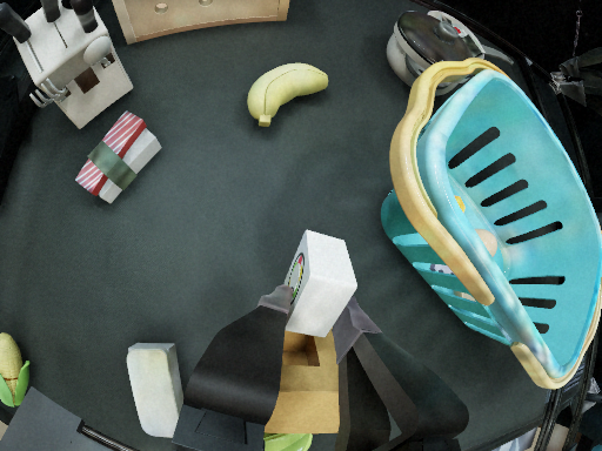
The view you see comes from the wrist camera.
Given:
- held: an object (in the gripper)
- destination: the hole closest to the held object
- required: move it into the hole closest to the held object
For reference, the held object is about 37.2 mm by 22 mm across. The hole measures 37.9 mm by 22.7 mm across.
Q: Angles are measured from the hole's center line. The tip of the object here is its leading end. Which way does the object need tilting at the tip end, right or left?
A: Right

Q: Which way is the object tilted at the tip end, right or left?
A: Left

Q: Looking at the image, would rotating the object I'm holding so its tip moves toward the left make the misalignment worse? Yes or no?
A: Yes

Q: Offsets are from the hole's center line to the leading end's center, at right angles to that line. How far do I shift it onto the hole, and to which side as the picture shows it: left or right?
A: 2.6 mm to the right

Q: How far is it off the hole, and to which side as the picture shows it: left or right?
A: 2.6 mm to the left

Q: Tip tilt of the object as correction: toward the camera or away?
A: As correction, the tip should be tilted 12° toward the camera.

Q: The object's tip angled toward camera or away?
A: away

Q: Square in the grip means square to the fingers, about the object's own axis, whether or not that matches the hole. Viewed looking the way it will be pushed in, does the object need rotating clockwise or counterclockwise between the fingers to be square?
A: clockwise

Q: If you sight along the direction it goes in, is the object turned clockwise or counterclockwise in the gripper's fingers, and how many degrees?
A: Counterclockwise, 5 degrees

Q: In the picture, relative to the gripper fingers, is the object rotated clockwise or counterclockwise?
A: It's rotated counterclockwise.

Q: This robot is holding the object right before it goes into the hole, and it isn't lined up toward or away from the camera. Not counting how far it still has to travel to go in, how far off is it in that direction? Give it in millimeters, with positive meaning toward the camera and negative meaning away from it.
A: +12.2 mm
